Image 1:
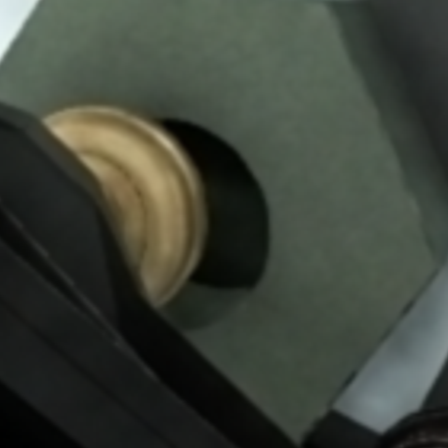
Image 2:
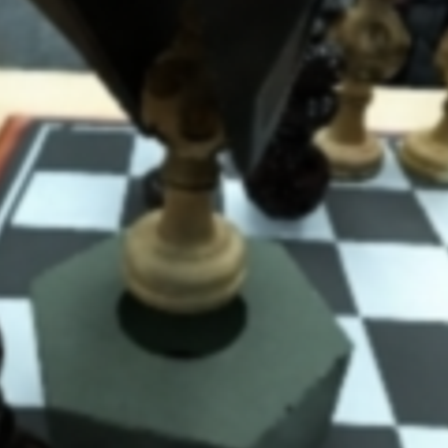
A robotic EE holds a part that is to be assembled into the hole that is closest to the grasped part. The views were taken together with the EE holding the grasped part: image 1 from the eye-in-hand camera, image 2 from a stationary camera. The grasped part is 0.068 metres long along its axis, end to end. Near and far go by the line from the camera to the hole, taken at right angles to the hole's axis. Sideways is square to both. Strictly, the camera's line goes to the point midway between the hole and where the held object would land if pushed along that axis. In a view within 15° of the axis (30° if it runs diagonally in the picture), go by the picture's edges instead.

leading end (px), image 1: [109, 209]
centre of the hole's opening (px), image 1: [165, 226]
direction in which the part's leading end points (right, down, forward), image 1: [0.30, -0.12, 0.95]
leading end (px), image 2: [184, 274]
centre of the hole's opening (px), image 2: [183, 309]
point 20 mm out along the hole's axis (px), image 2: [187, 238]
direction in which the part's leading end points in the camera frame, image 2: [-0.04, 0.81, 0.58]
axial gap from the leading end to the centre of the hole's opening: 4.7 mm
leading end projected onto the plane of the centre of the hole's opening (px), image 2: [183, 289]
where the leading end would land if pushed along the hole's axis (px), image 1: [121, 204]
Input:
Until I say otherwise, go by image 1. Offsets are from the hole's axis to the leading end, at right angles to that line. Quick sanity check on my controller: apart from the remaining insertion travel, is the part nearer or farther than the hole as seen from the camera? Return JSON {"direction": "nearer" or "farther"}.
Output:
{"direction": "farther"}
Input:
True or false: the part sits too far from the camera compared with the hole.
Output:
True
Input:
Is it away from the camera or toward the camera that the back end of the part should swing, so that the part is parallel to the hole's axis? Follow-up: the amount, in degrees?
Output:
0.6° away
